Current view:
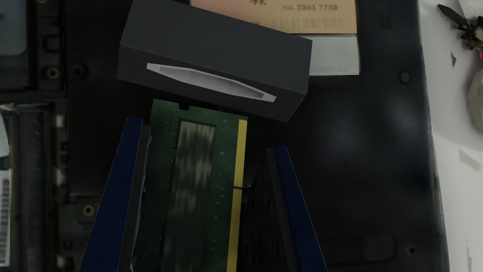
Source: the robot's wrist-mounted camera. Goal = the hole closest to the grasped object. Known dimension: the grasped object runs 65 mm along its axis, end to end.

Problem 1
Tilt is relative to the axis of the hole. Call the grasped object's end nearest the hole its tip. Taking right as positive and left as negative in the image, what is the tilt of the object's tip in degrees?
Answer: -3.9°
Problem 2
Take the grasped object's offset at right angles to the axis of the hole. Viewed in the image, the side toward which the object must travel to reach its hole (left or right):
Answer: Right
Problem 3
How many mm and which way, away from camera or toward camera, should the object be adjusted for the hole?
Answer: 2.0 mm toward the camera.
